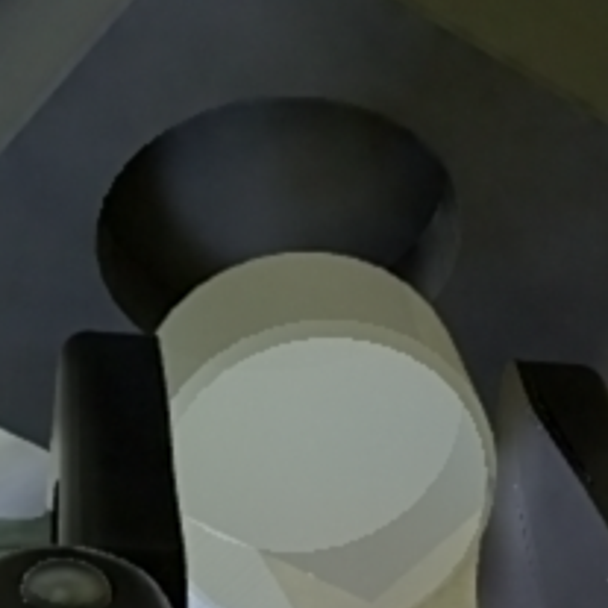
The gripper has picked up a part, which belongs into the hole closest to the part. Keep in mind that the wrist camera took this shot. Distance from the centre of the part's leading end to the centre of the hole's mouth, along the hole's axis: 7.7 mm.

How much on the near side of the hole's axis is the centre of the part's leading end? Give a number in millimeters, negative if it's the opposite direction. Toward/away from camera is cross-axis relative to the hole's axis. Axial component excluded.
-11.1
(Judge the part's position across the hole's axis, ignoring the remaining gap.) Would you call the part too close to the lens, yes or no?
No
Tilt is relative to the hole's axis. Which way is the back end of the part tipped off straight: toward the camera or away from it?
The back end is tipped toward the camera.
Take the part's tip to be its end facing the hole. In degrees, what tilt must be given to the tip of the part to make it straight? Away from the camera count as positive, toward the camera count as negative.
-18°
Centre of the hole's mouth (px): x=278, y=239
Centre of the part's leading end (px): x=298, y=404
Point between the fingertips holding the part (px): x=315, y=459
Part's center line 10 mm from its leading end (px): x=316, y=468
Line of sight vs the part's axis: 29°
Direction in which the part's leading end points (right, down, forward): [-0.04, -0.25, 0.97]
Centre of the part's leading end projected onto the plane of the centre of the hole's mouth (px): x=289, y=337
